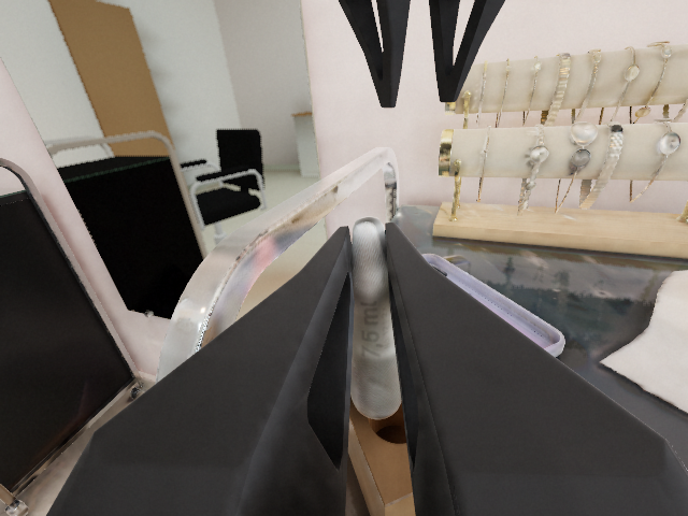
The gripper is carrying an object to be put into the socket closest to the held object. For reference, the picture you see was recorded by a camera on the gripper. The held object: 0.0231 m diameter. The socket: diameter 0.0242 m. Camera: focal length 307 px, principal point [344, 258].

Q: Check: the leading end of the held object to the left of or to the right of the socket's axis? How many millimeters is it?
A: 8.1 mm left
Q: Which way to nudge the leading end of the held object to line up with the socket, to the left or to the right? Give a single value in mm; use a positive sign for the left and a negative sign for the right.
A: -8.1
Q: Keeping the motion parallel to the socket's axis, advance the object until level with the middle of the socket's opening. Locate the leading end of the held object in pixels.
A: [377, 399]
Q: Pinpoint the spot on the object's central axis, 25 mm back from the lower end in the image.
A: [374, 362]
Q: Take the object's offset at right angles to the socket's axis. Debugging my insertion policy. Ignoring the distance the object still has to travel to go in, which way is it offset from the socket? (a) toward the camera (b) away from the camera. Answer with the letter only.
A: b
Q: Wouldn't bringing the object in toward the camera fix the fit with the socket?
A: Yes
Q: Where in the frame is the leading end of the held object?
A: [377, 397]
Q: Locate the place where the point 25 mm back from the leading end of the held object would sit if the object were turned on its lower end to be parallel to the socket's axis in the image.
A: [375, 356]
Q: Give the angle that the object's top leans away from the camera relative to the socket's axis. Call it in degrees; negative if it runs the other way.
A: -7
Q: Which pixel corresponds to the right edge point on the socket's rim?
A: [425, 416]
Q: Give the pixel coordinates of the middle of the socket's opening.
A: [396, 415]
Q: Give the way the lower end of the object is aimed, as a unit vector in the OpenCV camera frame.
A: [0.10, 0.82, 0.56]
